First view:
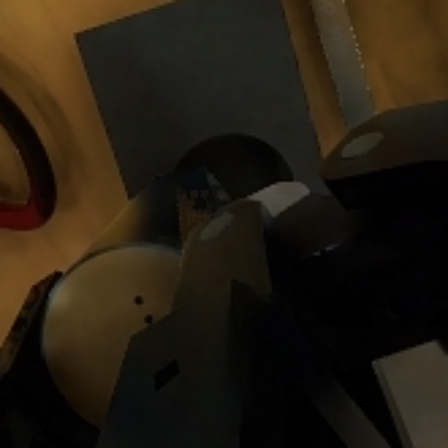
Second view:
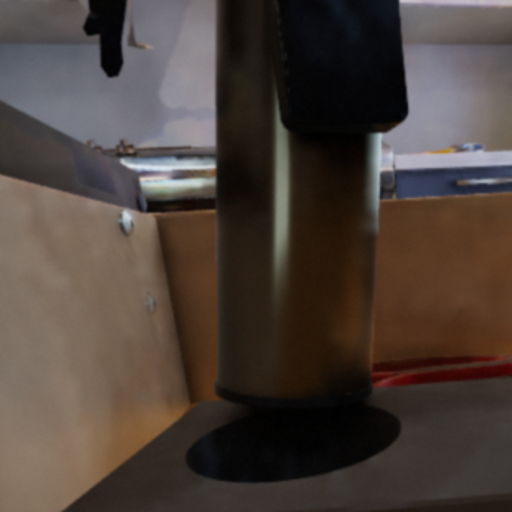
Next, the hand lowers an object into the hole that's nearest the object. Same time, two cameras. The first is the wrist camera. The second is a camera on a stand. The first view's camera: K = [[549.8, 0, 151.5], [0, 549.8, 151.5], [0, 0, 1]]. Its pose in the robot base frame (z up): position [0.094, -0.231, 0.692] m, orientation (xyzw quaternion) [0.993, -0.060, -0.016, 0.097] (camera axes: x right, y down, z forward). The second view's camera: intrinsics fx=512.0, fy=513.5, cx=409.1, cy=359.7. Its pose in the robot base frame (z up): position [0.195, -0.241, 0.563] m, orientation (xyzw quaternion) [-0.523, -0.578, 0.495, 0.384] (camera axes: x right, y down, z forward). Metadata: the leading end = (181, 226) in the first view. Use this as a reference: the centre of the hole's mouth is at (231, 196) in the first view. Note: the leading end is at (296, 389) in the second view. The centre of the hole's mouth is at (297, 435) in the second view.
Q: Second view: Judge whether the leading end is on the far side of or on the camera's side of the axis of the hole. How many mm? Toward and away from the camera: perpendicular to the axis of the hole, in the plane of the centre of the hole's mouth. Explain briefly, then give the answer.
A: The second view: leading end at (296, 389), hole at (297, 435)
The first view: leading end at (181, 226), hole at (231, 196)
Let g be the gap along the axis, d the offset away from the second view's camera, and s the offset to the right in the second view
s ≈ 0.8 mm
In the second view it looks 9.7 mm out along the axis: 0.94 g + 0.33 d = 9.7
In the first view it looks -17.4 mm across the axis (right is positive): -1.0 d - 0.1 s = -17.4
Solving: g = 4.2 mm, d = 17.3 mm
Answer: 17.3 mm to the far side

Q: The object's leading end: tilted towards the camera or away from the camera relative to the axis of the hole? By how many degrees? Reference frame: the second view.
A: 2° towards
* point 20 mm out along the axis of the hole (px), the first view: (240, 217)
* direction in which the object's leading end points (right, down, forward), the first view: [0.12, -0.09, 0.99]
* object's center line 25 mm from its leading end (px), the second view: (298, 272)
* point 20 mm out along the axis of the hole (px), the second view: (284, 329)
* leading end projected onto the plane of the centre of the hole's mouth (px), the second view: (298, 408)
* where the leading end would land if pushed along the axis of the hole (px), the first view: (180, 221)

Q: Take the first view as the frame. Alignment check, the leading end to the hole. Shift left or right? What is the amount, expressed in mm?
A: 17.0 mm right

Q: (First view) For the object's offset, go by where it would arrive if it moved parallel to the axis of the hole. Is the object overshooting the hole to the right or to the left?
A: left
